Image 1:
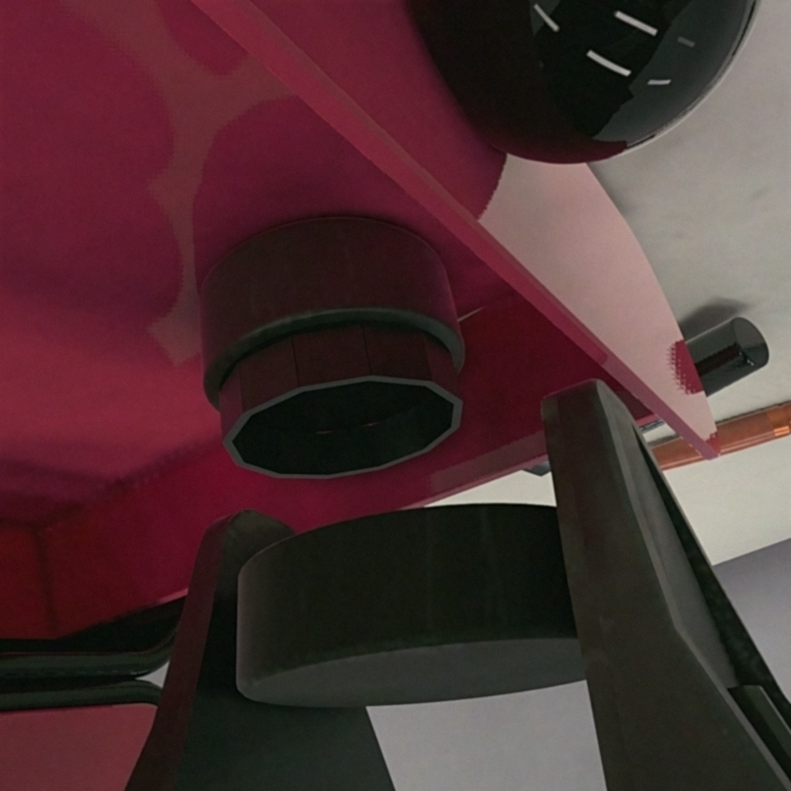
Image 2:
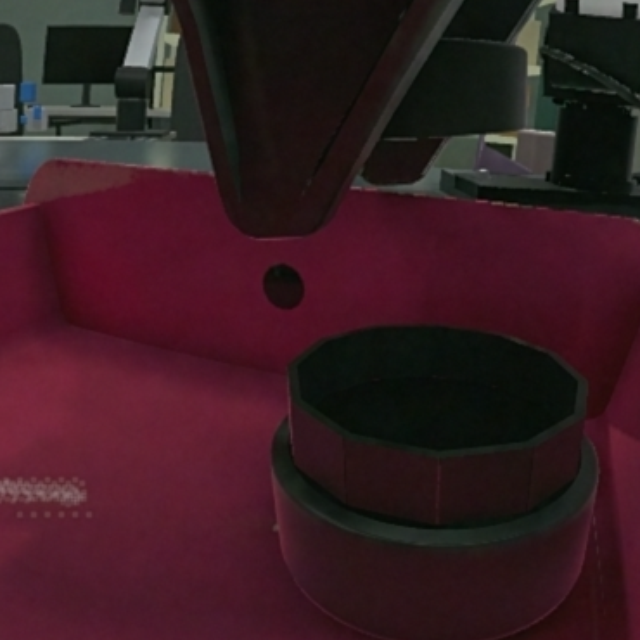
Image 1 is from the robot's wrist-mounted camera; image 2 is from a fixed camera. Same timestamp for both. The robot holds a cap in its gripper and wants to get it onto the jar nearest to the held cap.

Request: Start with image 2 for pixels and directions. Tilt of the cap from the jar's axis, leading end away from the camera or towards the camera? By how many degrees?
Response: 1° away
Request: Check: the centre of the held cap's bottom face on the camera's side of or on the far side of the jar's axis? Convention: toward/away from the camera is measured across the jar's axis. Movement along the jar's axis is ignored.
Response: Far side
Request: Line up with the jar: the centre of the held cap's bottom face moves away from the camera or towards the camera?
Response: Towards
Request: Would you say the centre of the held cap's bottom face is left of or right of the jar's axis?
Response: Left
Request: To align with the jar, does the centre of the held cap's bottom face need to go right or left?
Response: Right
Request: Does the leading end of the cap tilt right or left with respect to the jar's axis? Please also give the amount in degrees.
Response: 6° right
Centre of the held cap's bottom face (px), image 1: [434, 568]
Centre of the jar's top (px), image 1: [346, 434]
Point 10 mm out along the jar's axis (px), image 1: [354, 488]
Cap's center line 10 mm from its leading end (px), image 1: [443, 651]
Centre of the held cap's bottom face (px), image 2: [380, 130]
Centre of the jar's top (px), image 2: [438, 375]
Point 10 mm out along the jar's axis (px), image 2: [442, 305]
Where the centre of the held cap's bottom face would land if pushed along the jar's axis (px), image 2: [369, 311]
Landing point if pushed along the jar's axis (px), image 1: [391, 354]
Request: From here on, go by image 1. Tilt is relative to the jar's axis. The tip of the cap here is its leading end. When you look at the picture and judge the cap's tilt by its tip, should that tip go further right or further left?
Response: The tip should go further left.
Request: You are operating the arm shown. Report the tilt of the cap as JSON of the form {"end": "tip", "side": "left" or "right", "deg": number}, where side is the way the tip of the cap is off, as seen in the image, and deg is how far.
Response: {"end": "tip", "side": "right", "deg": 5}
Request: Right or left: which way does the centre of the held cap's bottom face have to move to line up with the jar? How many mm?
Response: 9.1 mm left
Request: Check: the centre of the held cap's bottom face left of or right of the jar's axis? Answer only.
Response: Right
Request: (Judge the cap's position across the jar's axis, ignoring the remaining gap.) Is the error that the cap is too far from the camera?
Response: No
